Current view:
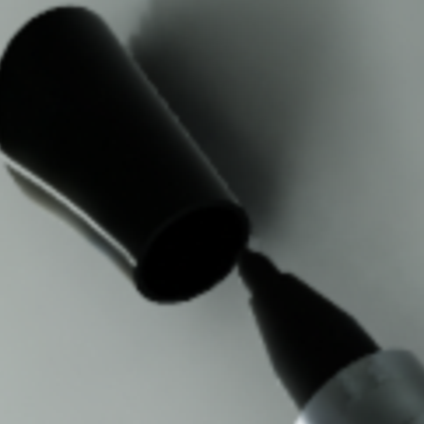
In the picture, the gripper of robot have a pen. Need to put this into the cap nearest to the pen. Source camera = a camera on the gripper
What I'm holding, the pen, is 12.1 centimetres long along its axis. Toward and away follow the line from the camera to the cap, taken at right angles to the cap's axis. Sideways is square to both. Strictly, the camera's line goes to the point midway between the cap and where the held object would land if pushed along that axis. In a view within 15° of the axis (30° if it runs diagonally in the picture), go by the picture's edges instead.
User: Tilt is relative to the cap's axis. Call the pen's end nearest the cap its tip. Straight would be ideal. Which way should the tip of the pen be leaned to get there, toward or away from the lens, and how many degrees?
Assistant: Away from the lens, 3.0°
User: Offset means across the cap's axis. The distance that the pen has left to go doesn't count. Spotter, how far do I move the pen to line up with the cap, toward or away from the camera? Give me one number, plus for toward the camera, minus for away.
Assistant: -9.2 mm
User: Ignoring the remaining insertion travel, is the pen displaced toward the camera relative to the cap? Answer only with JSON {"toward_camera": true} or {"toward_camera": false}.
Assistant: {"toward_camera": true}
